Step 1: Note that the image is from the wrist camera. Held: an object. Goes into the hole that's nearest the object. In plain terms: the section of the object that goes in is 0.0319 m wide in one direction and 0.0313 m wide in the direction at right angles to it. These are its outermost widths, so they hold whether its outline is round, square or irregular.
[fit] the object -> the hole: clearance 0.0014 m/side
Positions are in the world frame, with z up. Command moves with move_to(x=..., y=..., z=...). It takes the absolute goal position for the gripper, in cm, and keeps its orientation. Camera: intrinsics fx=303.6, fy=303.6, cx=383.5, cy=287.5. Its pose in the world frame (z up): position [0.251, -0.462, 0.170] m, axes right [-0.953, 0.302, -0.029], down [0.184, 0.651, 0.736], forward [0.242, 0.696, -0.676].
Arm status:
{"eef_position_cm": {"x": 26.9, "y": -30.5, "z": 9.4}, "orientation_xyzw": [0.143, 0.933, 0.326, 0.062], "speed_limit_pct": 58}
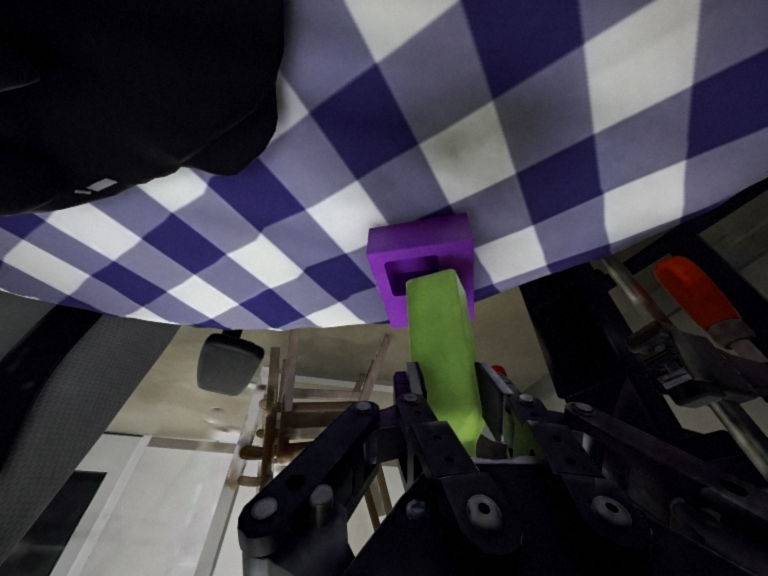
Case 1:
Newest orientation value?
[0.143, 0.933, 0.326, 0.062]
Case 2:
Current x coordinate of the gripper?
26.9 cm
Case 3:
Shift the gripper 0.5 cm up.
move_to(x=26.9, y=-30.5, z=9.9)
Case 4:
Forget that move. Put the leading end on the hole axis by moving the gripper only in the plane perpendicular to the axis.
move_to(x=28.2, y=-30.9, z=9.4)
